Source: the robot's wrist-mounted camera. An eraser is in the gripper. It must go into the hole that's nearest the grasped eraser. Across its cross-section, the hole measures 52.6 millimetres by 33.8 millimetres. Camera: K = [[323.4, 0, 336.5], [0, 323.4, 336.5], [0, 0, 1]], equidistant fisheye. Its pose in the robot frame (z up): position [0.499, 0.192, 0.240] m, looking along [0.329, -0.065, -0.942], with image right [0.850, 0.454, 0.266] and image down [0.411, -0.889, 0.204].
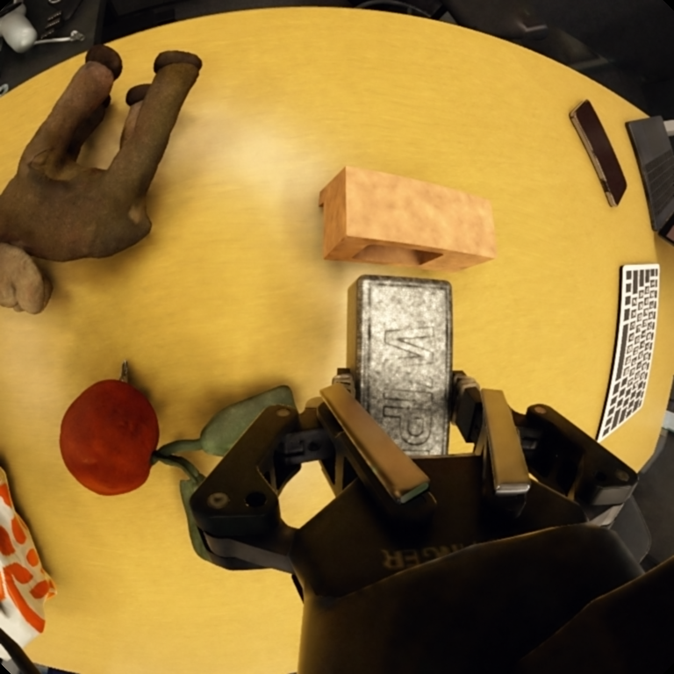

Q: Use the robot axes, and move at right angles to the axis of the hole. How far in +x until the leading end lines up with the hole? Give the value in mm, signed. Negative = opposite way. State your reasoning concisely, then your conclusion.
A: Move right ≈ 0.0 mm, along [0.77, 0.46, 0.44]
Move away from the camera ≈ 32.7 mm, along [0.50, 0.00, -0.87]
x: 0.0 × 0.77 + 32.7 × 0.5 = 16.4 mm
Answer: 16.4
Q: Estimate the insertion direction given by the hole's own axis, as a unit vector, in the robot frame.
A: [-0.40, 0.89, -0.24]
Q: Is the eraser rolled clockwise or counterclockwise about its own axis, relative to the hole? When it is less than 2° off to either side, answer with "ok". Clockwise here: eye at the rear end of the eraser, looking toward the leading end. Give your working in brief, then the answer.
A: Across its leading end, its midline runs from [353, 278] to [439, 284]
Matched to the hole, that would run from [355, 277] to [436, 285]
So it's rolled about 8° counterclockwise
Answer: counterclockwise
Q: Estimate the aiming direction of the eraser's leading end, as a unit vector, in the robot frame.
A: [-0.39, 0.89, -0.24]
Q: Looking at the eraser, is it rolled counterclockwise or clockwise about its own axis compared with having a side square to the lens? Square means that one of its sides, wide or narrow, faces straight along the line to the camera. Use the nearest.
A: clockwise
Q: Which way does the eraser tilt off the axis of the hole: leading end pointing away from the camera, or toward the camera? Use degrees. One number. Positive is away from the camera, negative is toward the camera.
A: 0
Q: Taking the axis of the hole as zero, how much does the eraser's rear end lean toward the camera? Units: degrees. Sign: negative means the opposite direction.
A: 0
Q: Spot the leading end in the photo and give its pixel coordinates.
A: [398, 281]
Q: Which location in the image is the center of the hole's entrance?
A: [397, 255]
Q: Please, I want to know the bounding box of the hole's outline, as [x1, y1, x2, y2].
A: [349, 243, 446, 265]
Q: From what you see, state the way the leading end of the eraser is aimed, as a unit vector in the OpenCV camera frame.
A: [0.01, -1.00, 0.04]
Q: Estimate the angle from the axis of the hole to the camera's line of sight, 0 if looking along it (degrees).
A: 74°
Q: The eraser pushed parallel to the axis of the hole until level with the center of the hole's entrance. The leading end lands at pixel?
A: [396, 239]
